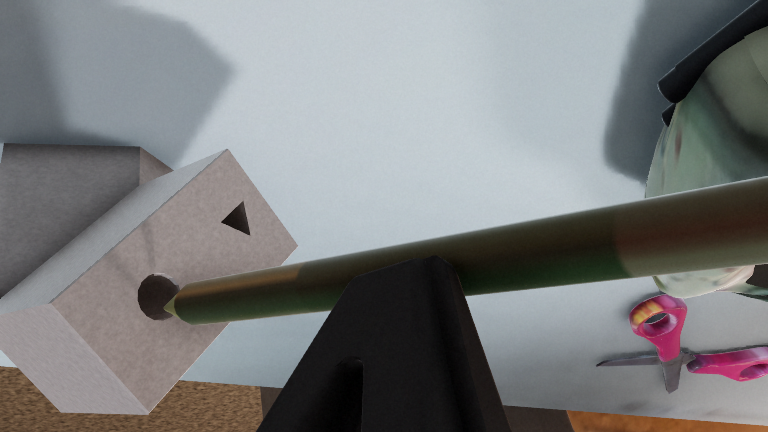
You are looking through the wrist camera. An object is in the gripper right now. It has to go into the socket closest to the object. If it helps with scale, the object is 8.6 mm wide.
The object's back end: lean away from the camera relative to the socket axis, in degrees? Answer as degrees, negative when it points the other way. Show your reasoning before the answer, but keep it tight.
If it were straight, the object would be seen about 29° from end-on
It's seen about 30° from end-on
Its back end leans 30 - 29 = 1° away from the camera, so its leading end points toward the camera
=> 1
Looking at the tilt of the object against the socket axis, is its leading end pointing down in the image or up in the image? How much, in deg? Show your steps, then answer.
Leading end at [165, 308]
50 mm back along its center line: [322, 285]
If it were straight, that would be at [319, 281]
The difference has a component of 4.1 px down in the image
At about 6.13 px/mm, that's 4.1 / 6.13 = 0.7 mm
Its back end leans asin(0.7 / 50) = 1° that way, so its leading end points up in the image
=> 1° up
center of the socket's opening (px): [159, 296]
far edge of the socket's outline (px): [181, 292]
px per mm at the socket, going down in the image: 4.7
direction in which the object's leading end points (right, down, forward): [-0.72, 0.16, 0.68]
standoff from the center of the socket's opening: 2.5 mm
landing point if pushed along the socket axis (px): [159, 309]
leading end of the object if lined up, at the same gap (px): [165, 295]
